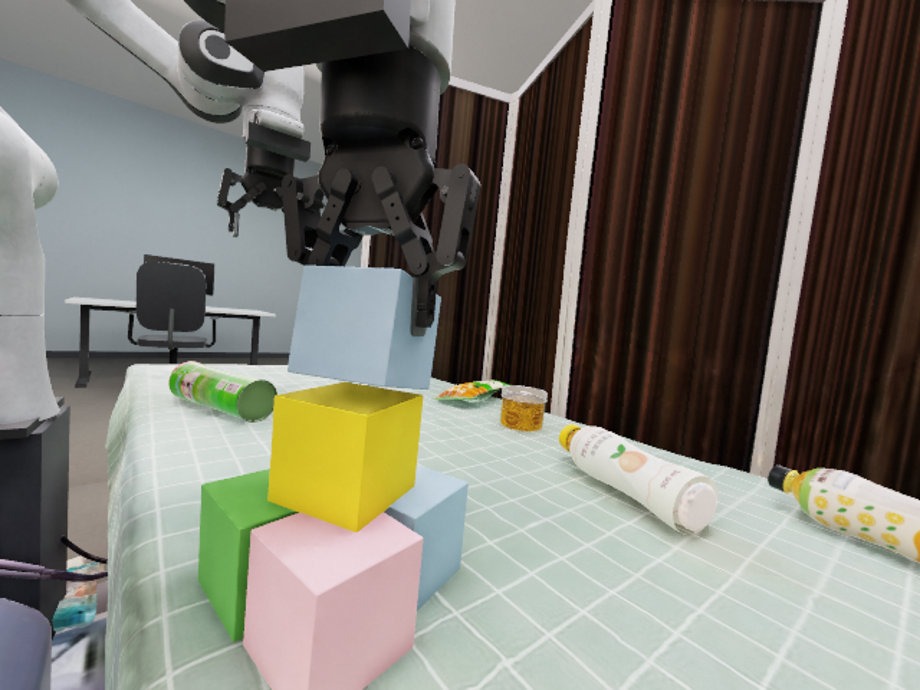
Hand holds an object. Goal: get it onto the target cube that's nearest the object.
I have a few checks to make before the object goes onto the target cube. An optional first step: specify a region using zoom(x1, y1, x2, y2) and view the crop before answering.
zoom(110, 130, 440, 460)
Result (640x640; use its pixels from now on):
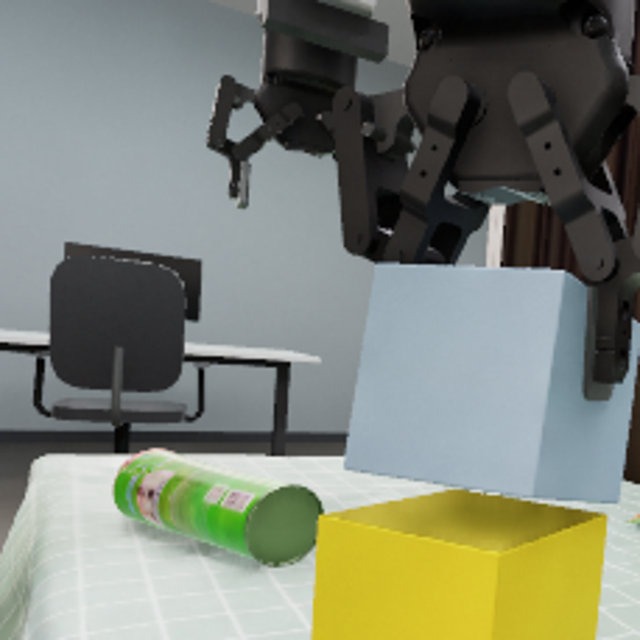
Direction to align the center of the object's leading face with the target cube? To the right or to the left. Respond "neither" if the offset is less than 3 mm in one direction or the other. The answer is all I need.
Left
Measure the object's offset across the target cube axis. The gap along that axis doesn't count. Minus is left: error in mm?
5.0 mm
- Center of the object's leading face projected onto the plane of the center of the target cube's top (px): (489, 515)
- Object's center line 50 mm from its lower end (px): (512, 350)
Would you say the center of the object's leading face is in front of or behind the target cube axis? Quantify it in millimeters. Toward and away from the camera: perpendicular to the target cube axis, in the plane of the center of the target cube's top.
Can't tell exactly from this view: somewhere between 10.0 mm in front and 9.0 mm behind. I'd look again from closer, or from another side.
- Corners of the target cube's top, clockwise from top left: (316, 512), (456, 485), (610, 513), (501, 552)
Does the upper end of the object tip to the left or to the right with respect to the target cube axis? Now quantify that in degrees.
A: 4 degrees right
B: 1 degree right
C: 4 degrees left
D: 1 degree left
A
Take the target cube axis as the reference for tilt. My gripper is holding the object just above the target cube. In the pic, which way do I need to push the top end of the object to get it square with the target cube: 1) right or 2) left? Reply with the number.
2
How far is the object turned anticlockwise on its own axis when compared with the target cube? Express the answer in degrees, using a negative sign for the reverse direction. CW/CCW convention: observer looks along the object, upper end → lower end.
3
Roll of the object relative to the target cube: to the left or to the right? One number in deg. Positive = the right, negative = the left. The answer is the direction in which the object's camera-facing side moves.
3
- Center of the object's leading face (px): (491, 490)
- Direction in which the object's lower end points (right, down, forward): [-0.12, 0.99, -0.10]
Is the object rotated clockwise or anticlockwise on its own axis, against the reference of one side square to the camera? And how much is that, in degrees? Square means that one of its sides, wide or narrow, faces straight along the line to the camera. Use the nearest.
Clockwise, 31 degrees
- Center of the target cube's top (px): (474, 513)
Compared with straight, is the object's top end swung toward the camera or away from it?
The top end is swung away from the camera.
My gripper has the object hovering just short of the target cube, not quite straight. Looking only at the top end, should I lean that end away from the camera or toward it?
Toward the camera.
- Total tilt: 10 degrees
